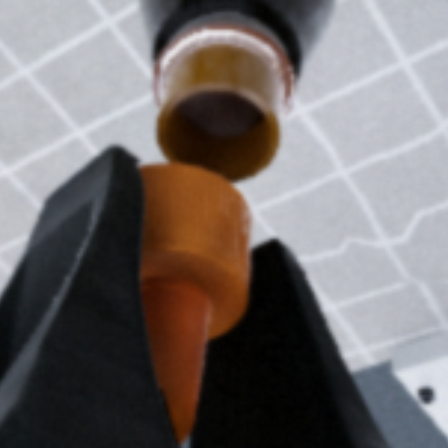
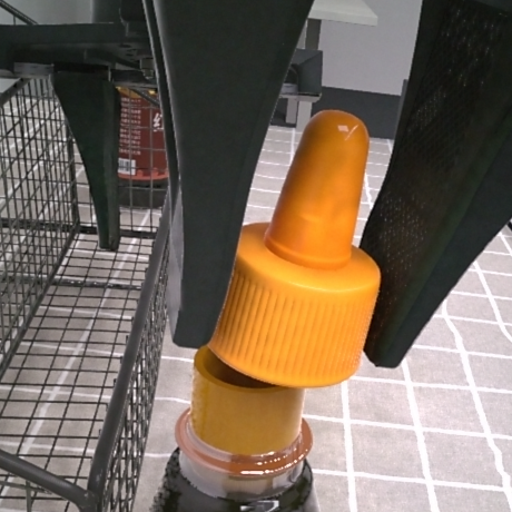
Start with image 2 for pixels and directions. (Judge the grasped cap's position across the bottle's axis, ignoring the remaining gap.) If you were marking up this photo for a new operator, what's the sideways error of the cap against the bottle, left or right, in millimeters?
Right, 5.8 mm
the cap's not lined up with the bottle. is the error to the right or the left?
to the right
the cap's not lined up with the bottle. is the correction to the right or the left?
to the left
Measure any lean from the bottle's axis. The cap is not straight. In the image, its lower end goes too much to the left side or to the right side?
left
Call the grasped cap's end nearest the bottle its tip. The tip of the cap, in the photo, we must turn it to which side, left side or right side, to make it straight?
right
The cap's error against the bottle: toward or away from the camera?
Toward
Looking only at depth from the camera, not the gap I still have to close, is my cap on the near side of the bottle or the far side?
It's on the near side.
